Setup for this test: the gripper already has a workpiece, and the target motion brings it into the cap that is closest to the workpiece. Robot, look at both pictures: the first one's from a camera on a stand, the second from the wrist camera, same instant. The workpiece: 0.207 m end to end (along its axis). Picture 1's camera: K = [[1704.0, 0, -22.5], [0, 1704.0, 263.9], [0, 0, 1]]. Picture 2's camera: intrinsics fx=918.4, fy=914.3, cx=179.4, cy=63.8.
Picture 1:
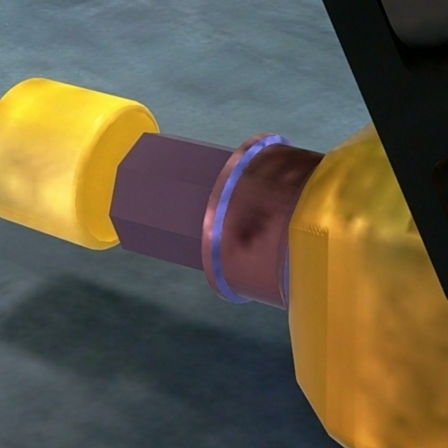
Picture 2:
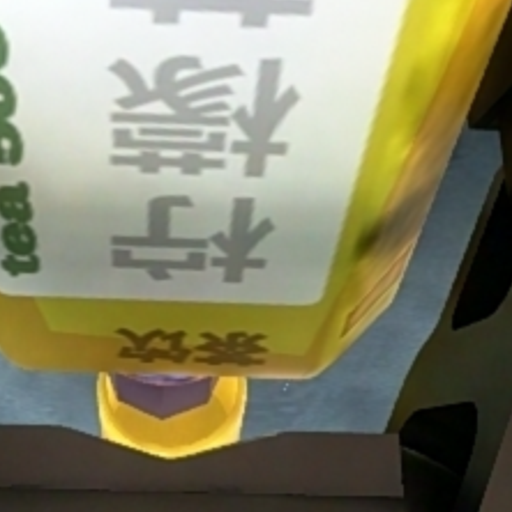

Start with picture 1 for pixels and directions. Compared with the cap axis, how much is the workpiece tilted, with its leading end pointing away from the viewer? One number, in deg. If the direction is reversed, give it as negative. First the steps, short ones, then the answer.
If it were straight, the workpiece would be seen about 59° from end-on
It's seen about 57° from end-on
Its back end leans 59 - 57 = 2° toward the viewer, so its leading end points away from the viewer
Answer: 2

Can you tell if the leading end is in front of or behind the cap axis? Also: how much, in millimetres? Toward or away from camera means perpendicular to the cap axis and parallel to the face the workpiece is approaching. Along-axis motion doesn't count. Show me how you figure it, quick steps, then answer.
Picture 1: leading end at [146, 190], cap at [121, 177]
Picture 2: leading end at [164, 358], cap at [172, 381]
Let g be the gap along the axis, d the offset away from picture 1's camera, and s the offset downward in picture 1
s ≈ 1.1 mm
In picture 1 it looks 5.2 mm out along the axis: 0.85 g + 0.52 d = 5.2
In picture 2 it looks -1.8 mm across the axis (right is positive): -0.86 d + 0.52 s = -1.8
Solving: g = 4.4 mm, d = 2.8 mm
Answer: 2.8 mm behind

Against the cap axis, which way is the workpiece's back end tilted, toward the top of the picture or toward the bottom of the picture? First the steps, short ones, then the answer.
Leading end at [146, 190]
50 mm back along its center line: [380, 253]
If it were straight, that would be at [382, 261]
The difference has a component of 8.0 px toward the top of the picture
At about 5.75 px/mm, that's 8.0 / 5.75 = 1.4 mm
Its back end leans asin(1.4 / 50) = 2° that way, so its leading end points toward the bottom of the picture
Answer: Up
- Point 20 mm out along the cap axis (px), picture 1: [209, 203]
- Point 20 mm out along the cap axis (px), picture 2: [173, 329]
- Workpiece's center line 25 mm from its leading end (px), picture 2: [167, 294]
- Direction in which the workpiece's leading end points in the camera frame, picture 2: [-0.03, 0.69, 0.72]
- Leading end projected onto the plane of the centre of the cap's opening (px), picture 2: [163, 369]
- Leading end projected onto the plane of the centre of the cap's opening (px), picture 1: [127, 185]

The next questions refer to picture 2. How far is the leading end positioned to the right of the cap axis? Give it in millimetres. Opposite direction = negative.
-1.7
